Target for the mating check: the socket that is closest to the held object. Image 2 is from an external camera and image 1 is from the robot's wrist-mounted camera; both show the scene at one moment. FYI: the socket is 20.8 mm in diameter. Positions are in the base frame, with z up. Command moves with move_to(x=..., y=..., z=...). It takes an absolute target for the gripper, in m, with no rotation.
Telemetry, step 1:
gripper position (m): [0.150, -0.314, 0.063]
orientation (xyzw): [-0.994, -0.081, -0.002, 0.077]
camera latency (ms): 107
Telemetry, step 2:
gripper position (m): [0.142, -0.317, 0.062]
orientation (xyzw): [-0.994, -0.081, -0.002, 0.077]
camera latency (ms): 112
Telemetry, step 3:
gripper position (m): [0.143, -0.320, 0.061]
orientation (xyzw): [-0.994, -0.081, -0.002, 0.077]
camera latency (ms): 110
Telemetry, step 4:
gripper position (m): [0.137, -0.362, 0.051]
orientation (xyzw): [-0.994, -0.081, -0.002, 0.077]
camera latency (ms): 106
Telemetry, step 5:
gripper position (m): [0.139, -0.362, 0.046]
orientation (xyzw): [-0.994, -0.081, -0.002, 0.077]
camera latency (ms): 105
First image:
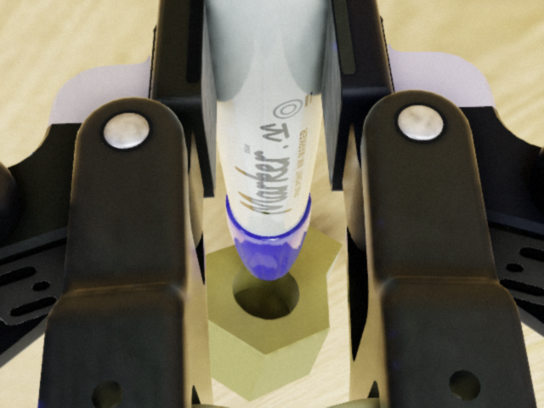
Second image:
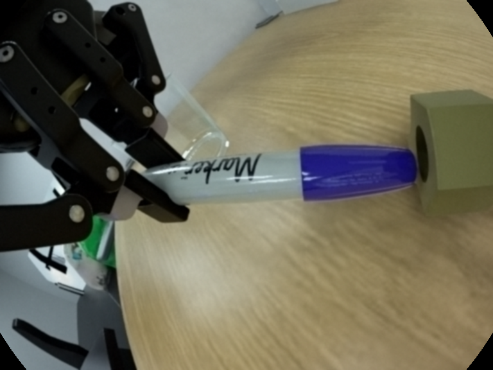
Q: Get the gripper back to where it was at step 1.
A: move_to(x=0.150, y=-0.314, z=0.063)
